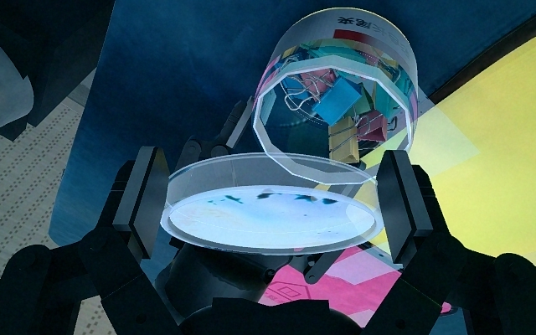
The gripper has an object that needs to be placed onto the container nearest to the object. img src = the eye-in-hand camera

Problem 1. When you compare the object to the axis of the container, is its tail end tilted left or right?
Right

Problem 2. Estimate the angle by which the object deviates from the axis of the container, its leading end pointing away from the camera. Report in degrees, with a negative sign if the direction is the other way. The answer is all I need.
-14

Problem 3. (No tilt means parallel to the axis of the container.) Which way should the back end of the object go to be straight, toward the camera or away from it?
Toward the camera, by 14°.

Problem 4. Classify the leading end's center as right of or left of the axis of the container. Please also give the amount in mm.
20.2 mm left

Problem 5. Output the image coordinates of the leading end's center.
[271, 203]

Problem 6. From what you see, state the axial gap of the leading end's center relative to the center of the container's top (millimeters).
64.6

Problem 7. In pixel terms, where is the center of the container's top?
[328, 134]

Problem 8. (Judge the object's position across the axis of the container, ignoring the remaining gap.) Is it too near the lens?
Yes

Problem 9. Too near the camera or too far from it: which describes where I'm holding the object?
Too near the camera.

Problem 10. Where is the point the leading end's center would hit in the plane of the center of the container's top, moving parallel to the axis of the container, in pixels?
[298, 117]

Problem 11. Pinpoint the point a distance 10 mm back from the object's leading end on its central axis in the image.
[271, 223]

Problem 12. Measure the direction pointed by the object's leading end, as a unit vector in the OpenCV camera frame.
[0.02, -0.90, 0.44]

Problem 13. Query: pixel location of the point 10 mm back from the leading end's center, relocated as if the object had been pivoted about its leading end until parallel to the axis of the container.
[266, 220]
